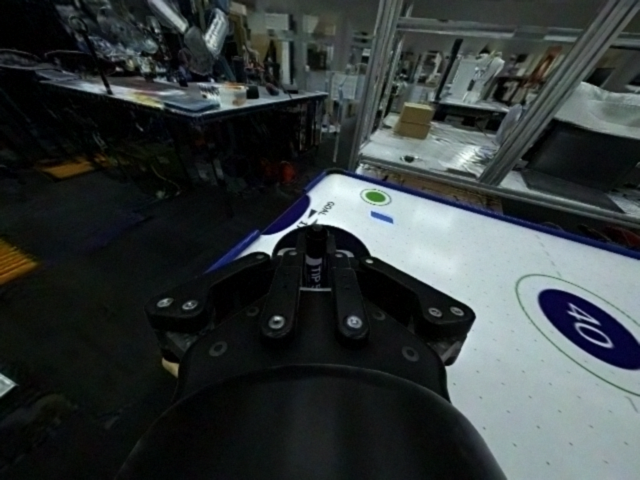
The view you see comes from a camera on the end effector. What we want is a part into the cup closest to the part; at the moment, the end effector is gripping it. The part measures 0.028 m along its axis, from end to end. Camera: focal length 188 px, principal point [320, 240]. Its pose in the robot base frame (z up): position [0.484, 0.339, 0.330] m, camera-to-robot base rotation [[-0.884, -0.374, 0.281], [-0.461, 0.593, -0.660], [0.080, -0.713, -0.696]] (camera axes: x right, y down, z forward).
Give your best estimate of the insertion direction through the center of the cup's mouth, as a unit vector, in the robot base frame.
[0.00, 0.00, -1.00]
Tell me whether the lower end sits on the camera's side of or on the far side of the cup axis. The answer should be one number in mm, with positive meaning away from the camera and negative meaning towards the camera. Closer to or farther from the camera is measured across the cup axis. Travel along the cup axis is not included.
-1
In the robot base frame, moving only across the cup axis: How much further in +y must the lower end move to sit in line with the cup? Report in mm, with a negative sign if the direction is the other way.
-3
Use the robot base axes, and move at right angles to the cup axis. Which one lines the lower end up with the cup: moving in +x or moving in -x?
-x
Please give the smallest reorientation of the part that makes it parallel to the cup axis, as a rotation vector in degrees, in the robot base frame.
[-1, -1, 0]
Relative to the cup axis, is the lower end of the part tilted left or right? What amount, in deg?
0.9° right
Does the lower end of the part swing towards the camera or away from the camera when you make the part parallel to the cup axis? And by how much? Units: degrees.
1.1° away
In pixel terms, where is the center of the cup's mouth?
[322, 256]
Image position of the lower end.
[315, 252]
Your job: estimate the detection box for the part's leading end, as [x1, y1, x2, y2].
[306, 245, 324, 259]
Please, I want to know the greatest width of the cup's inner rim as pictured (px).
98
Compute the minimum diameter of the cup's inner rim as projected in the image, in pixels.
76
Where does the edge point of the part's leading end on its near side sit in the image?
[314, 259]
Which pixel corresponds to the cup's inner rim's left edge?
[274, 250]
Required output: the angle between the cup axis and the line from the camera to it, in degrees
41.0
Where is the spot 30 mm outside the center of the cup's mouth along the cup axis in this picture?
[326, 230]
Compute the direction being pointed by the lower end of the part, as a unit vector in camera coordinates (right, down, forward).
[-0.07, 0.73, 0.68]
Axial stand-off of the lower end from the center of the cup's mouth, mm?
5 mm
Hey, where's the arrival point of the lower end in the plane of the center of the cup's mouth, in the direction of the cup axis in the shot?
[315, 256]
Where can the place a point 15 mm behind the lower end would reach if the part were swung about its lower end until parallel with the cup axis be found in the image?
[316, 239]
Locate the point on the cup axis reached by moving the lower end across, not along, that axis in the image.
[323, 252]
